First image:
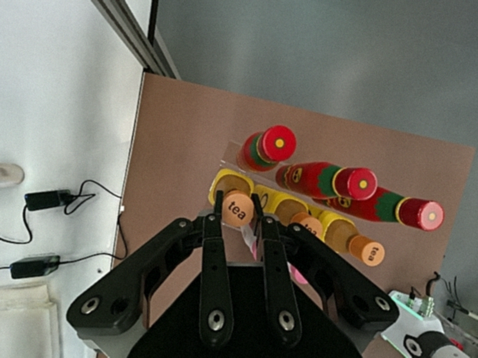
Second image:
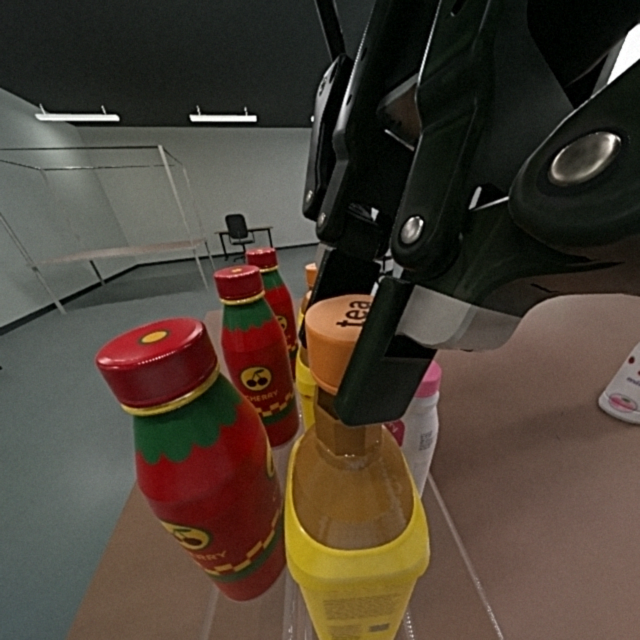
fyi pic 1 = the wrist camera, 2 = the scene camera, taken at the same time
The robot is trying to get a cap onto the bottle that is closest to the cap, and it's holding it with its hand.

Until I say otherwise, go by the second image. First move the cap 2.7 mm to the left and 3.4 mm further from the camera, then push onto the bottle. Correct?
No. That move goes the wrong way. Move the cap 2.7 mm to the left and 3.4 mm nearer to the camera. Then slide it straight on.
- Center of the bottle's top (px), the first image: (234, 199)
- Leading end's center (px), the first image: (236, 205)
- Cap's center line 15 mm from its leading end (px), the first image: (237, 208)
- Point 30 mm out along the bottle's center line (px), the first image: (236, 205)
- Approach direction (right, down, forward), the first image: [-0.10, -0.05, 0.99]
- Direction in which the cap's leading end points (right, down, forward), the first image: [-0.09, -0.04, 1.00]
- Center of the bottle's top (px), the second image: (347, 394)
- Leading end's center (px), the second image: (354, 365)
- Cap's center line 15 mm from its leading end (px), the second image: (353, 328)
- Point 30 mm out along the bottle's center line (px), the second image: (345, 320)
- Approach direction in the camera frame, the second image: [0.07, 0.89, 0.45]
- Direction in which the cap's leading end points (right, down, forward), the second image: [0.08, 0.88, 0.47]
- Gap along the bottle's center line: 10.3 mm
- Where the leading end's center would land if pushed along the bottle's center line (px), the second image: (354, 387)
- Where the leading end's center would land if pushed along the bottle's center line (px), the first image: (235, 202)

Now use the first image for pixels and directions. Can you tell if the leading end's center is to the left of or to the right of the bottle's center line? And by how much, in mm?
1.5 mm right

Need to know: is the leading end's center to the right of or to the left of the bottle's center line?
Right

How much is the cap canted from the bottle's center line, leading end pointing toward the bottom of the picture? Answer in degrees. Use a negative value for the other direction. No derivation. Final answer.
1
